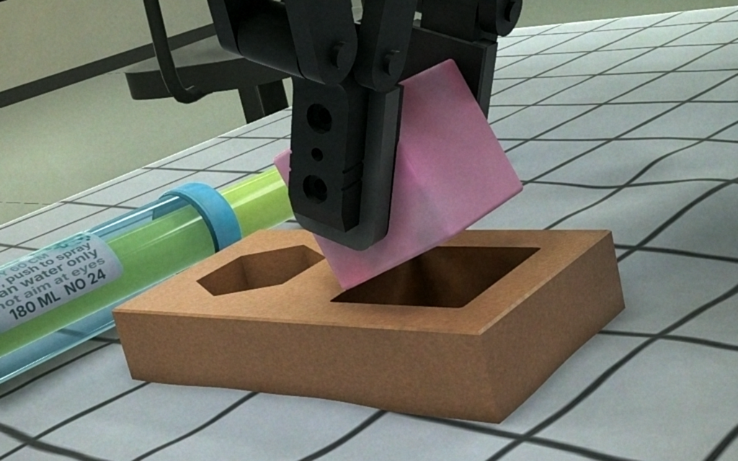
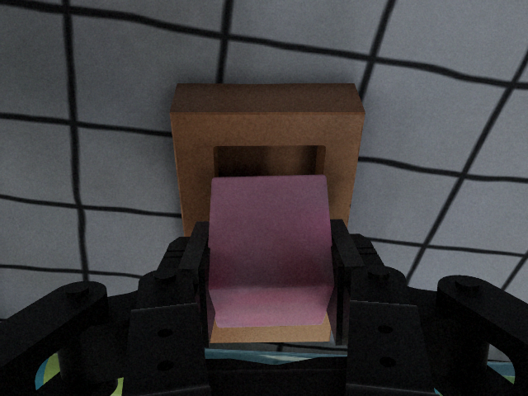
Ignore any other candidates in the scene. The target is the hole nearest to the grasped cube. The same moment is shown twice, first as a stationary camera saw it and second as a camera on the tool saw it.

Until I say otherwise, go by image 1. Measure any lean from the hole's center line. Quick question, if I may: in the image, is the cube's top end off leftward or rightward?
It is off 17° leftward.

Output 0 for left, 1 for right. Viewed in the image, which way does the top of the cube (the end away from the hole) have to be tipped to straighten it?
1

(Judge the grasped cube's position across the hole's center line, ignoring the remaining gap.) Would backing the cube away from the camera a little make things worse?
No

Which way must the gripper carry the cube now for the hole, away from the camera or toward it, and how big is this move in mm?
Away from the camera, 1.0 mm.

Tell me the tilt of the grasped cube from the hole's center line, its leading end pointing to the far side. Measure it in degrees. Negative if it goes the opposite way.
-13

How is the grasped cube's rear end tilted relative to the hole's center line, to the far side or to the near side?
Far side

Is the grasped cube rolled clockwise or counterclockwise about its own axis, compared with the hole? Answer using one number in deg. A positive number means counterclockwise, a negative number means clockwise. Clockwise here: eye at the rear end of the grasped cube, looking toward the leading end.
+2
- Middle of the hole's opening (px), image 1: (436, 274)
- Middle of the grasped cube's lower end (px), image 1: (434, 240)
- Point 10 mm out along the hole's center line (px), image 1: (427, 233)
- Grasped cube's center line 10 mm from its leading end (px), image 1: (413, 202)
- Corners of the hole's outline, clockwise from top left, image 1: (327, 301), (414, 245), (543, 247), (461, 308)
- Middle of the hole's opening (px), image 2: (268, 192)
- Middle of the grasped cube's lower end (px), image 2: (269, 204)
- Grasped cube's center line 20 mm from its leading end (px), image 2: (270, 262)
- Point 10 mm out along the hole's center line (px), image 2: (269, 212)
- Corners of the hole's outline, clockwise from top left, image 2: (212, 145), (326, 145), (316, 233), (217, 234)
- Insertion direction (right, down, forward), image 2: [-0.02, -0.62, 0.79]
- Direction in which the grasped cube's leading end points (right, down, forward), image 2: [-0.02, -0.86, 0.51]
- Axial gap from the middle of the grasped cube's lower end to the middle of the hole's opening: 8.4 mm
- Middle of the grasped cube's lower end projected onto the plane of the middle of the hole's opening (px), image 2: (268, 188)
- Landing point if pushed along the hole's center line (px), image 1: (442, 274)
